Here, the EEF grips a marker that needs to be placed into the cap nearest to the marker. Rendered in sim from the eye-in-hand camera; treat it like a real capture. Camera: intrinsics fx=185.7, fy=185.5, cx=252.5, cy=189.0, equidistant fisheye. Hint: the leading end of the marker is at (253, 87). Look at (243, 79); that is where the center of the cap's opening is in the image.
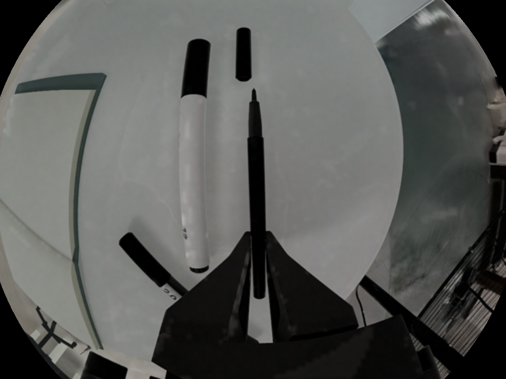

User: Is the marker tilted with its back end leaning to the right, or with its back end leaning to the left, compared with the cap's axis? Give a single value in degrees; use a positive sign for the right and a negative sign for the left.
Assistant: 1
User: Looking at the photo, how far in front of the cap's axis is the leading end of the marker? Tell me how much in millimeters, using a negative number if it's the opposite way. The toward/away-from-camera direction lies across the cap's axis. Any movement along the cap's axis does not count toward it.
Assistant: 0.9
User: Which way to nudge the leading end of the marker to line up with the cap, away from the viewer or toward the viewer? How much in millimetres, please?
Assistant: 0.9 mm away
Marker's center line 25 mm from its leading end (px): (255, 126)
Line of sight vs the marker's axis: 66°
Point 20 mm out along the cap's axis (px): (243, 108)
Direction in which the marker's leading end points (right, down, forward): [-0.03, -0.99, -0.12]
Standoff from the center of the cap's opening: 6.9 mm
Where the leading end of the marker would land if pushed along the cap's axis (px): (253, 78)
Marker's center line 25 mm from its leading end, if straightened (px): (254, 126)
